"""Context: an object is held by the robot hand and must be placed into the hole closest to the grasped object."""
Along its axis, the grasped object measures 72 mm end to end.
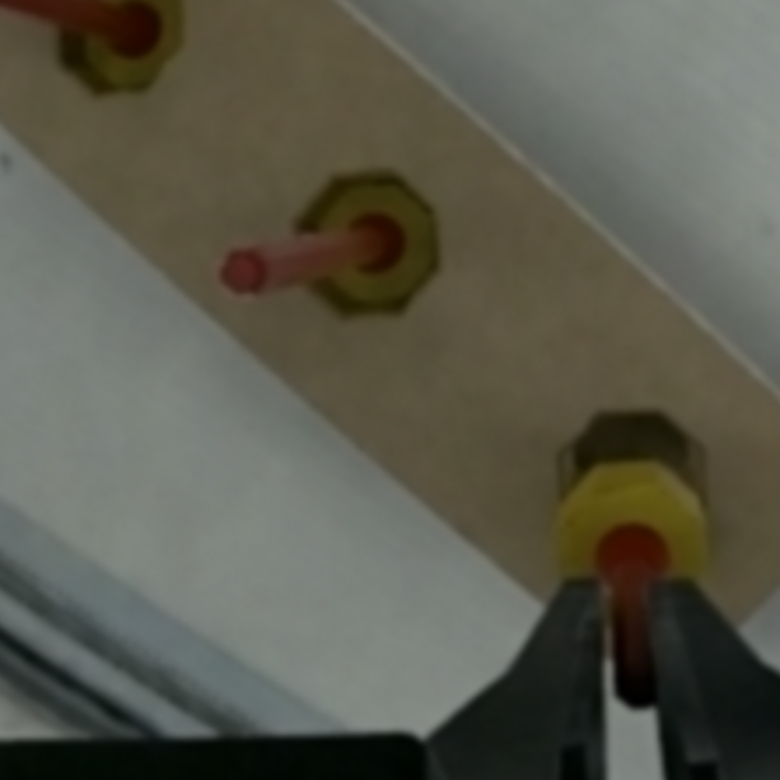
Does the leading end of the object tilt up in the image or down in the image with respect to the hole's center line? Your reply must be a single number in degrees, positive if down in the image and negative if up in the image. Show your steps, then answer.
Leading end at (628, 494)
50 mm back along its center line: (635, 614)
If it were straight, that would be at (633, 589)
The difference has a component of 25.0 px down in the image
At about 7.48 px/mm, that's 25.0 / 7.48 = 3.3 mm
Its rear end leans asin(3.3 / 50) = 4° that way, so its leading end points up in the image
Answer: -4
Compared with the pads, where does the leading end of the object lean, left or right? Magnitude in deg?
0°
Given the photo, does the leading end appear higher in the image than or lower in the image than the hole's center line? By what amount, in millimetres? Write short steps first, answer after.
Leading end at (628, 494), hole at (632, 480)
Gap along the axis ≈ 12.3 mm
Pushed straight in, it lands at (628, 477)
Its miss has a component of 3.7 px up in the image
Scale that way ≈ 5.56 px/mm
Offset = 3.7 / 5.56 = 0.7 mm
Answer: higher, 0.7 mm
